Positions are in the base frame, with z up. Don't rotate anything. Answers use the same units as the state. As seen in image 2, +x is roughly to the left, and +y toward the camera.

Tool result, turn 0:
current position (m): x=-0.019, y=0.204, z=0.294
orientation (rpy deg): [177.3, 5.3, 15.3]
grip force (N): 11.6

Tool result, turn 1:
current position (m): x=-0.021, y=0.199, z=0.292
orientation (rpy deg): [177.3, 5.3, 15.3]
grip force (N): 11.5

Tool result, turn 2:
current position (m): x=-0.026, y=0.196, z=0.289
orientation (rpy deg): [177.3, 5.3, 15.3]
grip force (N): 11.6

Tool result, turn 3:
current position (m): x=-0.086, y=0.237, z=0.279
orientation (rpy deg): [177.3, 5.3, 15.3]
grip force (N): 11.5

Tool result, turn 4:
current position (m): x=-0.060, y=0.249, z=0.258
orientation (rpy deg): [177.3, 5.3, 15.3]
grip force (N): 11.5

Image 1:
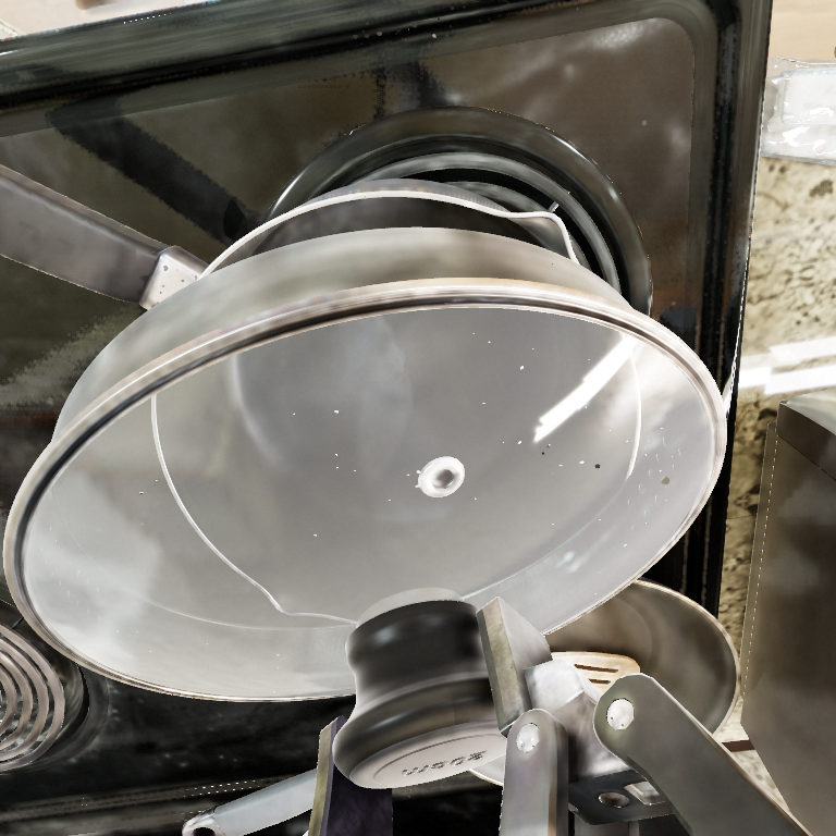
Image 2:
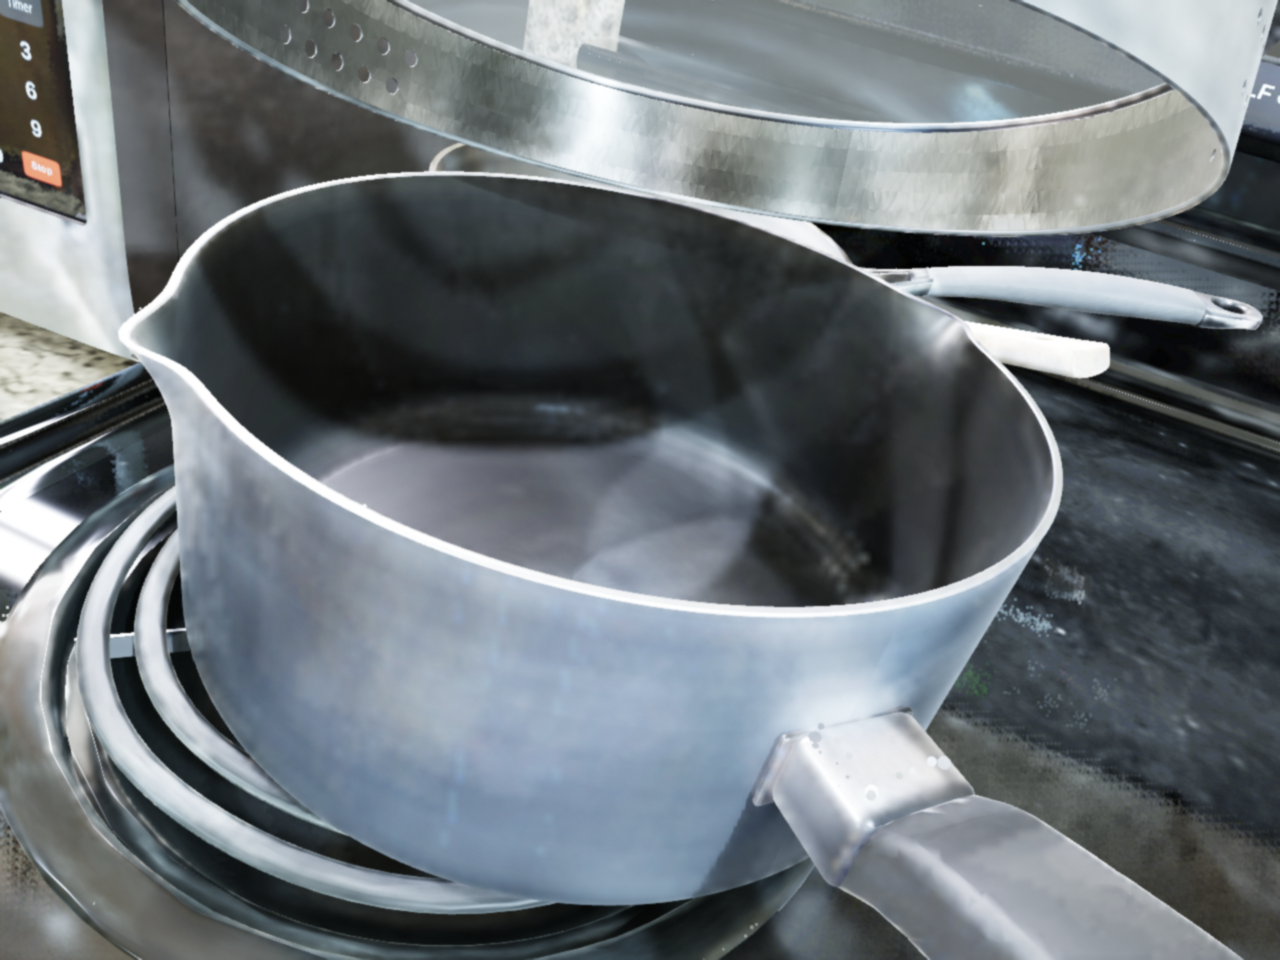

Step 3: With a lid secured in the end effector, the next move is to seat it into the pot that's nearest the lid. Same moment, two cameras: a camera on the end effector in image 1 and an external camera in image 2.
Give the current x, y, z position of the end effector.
x=-0.060, y=0.249, z=0.258

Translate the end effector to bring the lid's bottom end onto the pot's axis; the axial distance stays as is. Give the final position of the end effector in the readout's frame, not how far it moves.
x=-0.060, y=0.240, z=0.258
